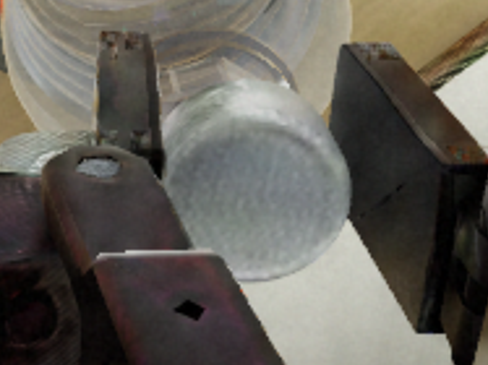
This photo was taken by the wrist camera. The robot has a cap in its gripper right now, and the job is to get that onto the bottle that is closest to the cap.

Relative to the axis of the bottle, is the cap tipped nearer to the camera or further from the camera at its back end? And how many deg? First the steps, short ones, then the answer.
Leading end at (241, 163)
10 mm back along its center line: (255, 204)
If it were straight, that would be at (254, 202)
The difference has a component of 1.6 px further from the camera
At about 6.57 px/mm, that's 1.6 / 6.57 = 0.2 mm
Its back end leans asin(0.2 / 10) = 1° that way, so its leading end points nearer to the camera
=> 1 degree further
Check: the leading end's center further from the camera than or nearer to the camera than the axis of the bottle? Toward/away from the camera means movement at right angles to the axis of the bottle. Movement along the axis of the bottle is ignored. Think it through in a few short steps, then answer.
Leading end at (241, 163), bottle at (212, 144)
Gap along the axis ≈ 10.2 mm
Pushed straight on, it lands at (230, 128)
Its miss has a component of 10.1 px nearer to the camera
Scale that way ≈ 6.0 px/mm
Offset = 10.1 / 6.0 = 1.7 mm
=> nearer
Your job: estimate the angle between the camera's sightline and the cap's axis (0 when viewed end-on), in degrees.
33
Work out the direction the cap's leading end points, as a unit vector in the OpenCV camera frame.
[-0.03, -0.38, 0.93]
